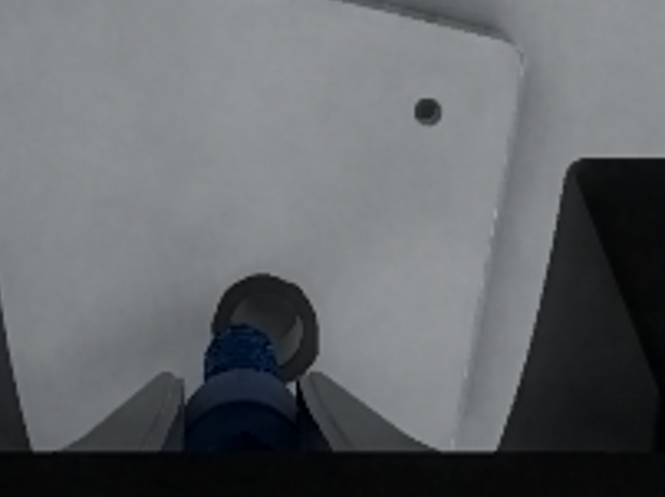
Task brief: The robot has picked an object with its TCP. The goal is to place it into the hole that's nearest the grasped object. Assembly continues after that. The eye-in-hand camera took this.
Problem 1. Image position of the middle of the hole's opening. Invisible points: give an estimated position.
(265, 332)
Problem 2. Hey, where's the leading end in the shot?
(240, 361)
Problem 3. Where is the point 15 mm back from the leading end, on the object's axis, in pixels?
(242, 415)
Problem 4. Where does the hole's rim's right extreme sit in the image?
(302, 331)
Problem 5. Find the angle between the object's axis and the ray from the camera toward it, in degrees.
19
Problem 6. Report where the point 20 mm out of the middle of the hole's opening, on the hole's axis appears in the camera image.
(268, 395)
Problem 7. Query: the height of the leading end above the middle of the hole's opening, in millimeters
10
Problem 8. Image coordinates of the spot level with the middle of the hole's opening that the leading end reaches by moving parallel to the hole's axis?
(240, 332)
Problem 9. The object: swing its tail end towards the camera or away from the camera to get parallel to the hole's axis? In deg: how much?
1 deg towards
